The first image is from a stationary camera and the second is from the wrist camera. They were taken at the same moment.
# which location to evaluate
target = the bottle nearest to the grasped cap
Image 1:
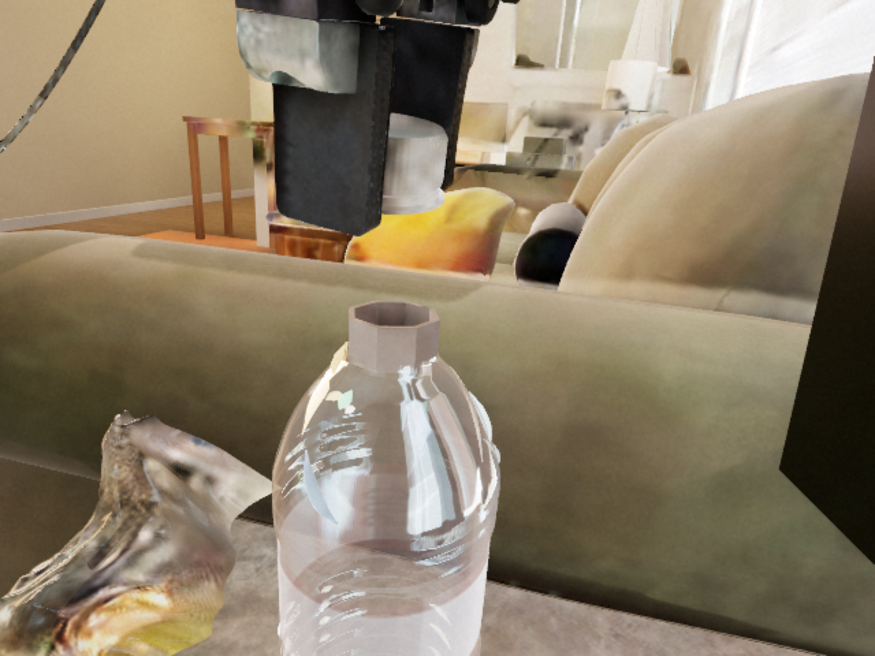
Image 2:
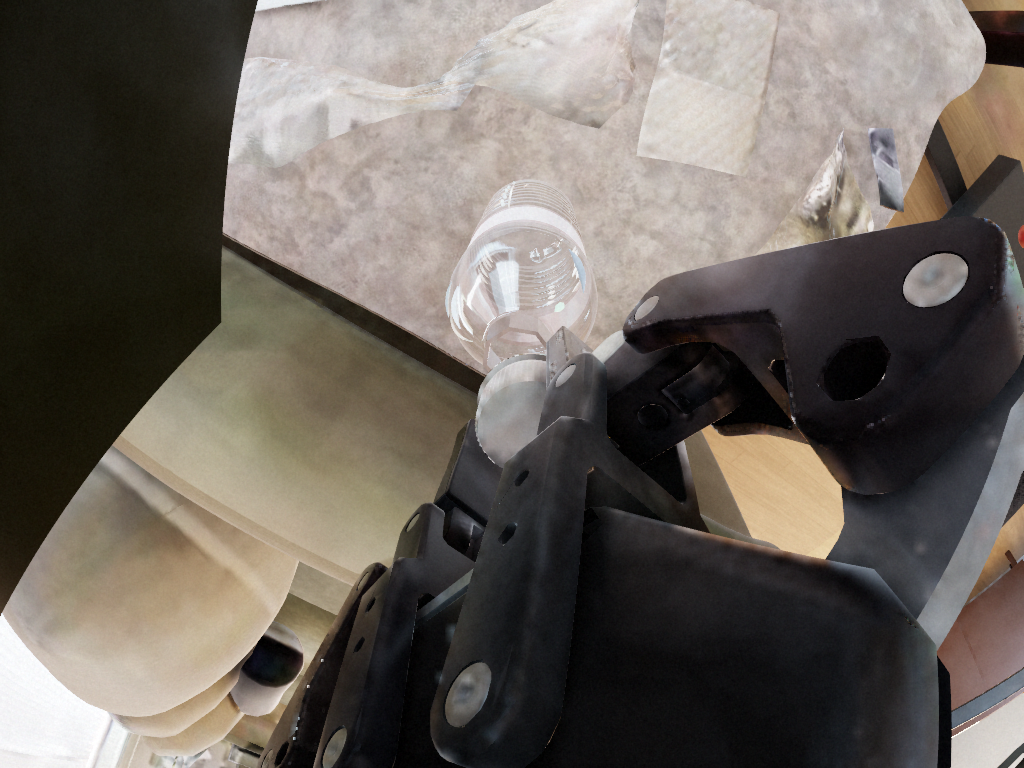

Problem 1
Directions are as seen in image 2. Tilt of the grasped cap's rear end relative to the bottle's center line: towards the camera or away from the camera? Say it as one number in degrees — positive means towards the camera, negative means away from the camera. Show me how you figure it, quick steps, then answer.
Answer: If it were straight, the grasped cap would be seen about 36° from end-on
It's seen about 24° from end-on
Its rear end leans 36 - 24 = 12° towards the camera, so its leading end points away from the camera
So: +12

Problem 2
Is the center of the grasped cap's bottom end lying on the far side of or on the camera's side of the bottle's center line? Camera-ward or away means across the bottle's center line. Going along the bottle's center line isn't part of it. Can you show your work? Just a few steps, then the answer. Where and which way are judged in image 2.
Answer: Image 2: leading end at (532, 405), bottle at (517, 359)
Image 1: leading end at (379, 192), bottle at (393, 313)
Let g be the gap along the axis, d the offset away from image 2's camera, and s the offset to the right in image 2
s ≈ 5.3 mm
In image 2 it looks 12.3 mm out along the axis: 0.51 g + 0.86 d - 0.03 s = 12.3
In image 1 it looks 27.8 mm out along the axis: 0.95 g + 0.3 d - 0.06 s = 27.8
Solving: g = 30.8 mm, d = -3.8 mm
So: camera's side

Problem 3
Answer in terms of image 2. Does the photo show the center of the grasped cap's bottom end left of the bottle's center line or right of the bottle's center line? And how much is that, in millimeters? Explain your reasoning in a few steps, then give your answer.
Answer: Leading end at (532, 405), bottle at (517, 359)
Gap along the axis ≈ 30.7 mm
Pushed straight on, it lands at (534, 350)
Its miss has a component of 15.9 px right
Scale that way ≈ 2.99 px/mm
Offset = 15.9 / 2.99 = 5.3 mm
So: 5.3 mm right

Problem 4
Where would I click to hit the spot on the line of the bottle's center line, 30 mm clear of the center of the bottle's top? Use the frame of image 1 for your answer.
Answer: (398, 194)

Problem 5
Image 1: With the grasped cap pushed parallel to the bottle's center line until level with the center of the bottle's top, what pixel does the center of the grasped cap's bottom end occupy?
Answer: (375, 318)
